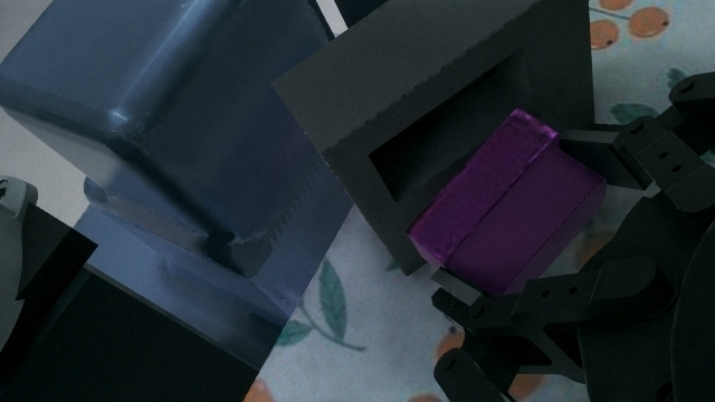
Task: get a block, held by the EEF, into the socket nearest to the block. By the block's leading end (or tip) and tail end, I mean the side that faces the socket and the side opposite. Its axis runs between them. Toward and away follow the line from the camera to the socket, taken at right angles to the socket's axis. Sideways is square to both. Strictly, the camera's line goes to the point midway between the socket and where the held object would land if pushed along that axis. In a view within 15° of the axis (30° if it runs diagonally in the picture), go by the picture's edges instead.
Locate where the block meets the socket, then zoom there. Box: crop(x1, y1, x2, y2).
crop(270, 0, 620, 350)
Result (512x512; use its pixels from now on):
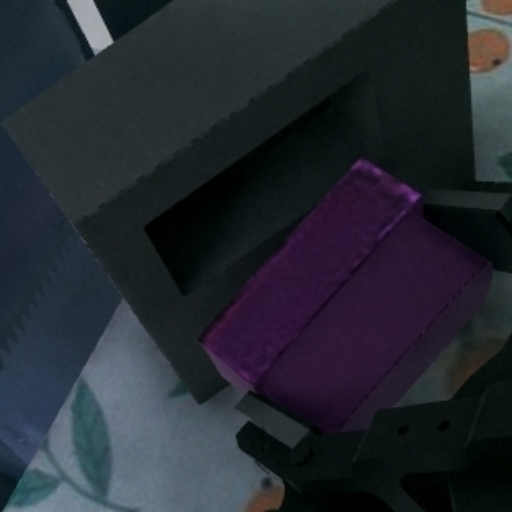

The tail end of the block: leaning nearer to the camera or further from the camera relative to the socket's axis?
further

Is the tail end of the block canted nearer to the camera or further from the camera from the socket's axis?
further

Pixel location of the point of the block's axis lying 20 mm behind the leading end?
(347, 313)

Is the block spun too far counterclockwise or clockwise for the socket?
Counterclockwise

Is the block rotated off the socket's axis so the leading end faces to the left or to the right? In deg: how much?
11° left

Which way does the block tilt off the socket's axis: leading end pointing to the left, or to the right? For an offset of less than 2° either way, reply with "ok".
left

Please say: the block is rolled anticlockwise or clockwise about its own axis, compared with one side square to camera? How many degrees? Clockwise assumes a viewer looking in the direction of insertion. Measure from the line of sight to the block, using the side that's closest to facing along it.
14° clockwise

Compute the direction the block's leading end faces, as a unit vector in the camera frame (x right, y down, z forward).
[-0.67, -0.56, 0.48]

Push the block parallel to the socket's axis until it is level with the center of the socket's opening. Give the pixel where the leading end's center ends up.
(266, 245)

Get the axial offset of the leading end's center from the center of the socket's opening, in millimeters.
11

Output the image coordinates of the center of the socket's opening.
(271, 189)

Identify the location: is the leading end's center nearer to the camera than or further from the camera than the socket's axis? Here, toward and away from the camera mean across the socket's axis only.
further

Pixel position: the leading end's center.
(289, 271)

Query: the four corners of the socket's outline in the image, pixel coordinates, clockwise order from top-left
(142, 227), (369, 67), (385, 156), (184, 297)
